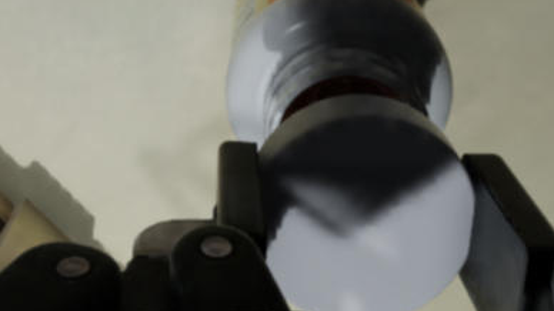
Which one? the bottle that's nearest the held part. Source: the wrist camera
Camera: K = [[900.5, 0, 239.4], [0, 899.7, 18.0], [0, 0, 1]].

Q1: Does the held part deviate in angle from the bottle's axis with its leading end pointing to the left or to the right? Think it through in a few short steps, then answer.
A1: Leading end at (354, 196)
10 mm back along its center line: (362, 221)
If it were straight, that would be at (359, 224)
The difference has a component of 3.5 px to the right
At about 5.7 px/mm, that's 3.5 / 5.7 = 0.6 mm
Its tail end leans asin(0.6 / 10) = 3° that way, so its leading end points to the left
So: left

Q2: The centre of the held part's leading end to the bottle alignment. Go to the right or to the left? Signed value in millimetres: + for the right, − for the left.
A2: 0.8

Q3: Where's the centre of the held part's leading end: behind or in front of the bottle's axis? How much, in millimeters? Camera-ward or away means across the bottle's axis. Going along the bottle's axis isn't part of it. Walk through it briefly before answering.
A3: Leading end at (354, 196), bottle at (348, 142)
Gap along the axis ≈ 31.3 mm
Pushed straight on, it lands at (341, 126)
Its miss has a component of 17.1 px toward the viewer
Scale that way ≈ 4.13 px/mm
Offset = 17.1 / 4.13 = 4.1 mm
So: in front, 4.1 mm
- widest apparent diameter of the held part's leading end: 218 px
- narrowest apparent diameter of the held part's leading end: 197 px
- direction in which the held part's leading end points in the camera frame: [-0.02, -0.25, 0.97]
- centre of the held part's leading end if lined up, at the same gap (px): (362, 214)
